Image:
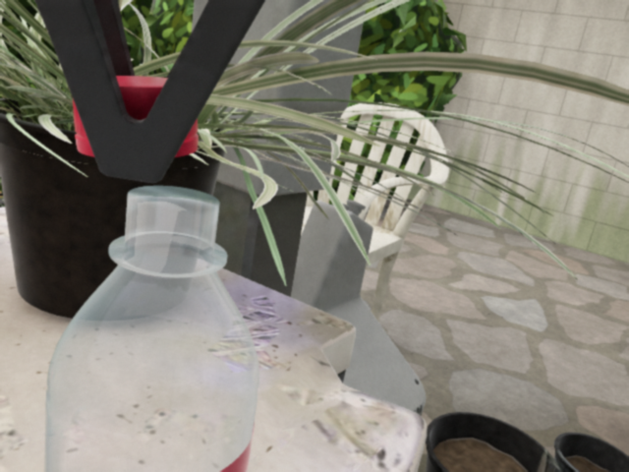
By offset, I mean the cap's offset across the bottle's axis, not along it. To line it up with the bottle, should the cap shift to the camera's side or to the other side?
the camera's side
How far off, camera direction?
5.5 mm too far from the camera.
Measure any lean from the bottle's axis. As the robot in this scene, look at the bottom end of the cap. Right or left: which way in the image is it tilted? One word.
right
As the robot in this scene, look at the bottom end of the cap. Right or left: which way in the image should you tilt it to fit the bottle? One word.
left
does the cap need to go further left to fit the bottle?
no
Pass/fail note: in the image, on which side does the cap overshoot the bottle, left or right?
Left
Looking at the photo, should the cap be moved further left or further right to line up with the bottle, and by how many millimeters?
Further right, 10.5 mm
